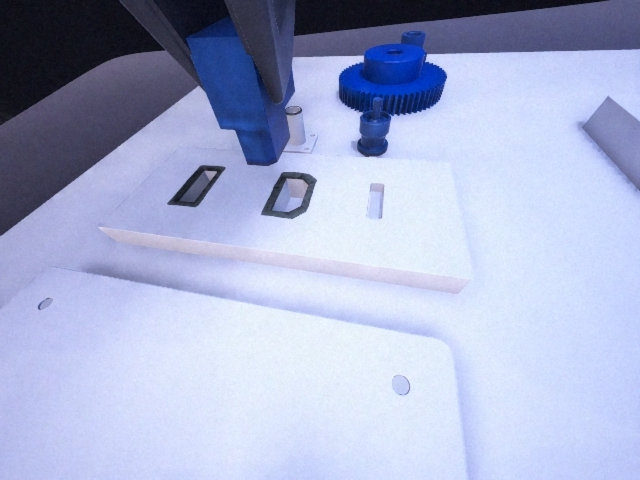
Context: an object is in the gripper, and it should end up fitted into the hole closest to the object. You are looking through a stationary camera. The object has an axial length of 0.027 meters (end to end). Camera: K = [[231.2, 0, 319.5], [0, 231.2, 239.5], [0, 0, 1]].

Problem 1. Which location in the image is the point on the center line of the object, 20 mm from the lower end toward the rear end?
(249, 64)
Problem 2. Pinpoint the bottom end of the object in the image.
(271, 148)
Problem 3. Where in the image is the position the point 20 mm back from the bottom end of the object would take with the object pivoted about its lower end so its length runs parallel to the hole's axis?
(249, 63)
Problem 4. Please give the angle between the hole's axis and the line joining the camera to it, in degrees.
50°
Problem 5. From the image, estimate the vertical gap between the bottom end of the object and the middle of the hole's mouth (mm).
18 mm
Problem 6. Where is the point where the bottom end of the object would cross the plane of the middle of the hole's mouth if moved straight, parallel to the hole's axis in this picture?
(283, 195)
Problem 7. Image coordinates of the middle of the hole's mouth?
(291, 193)
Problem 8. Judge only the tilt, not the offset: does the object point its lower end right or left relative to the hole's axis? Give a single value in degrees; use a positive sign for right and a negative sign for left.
0
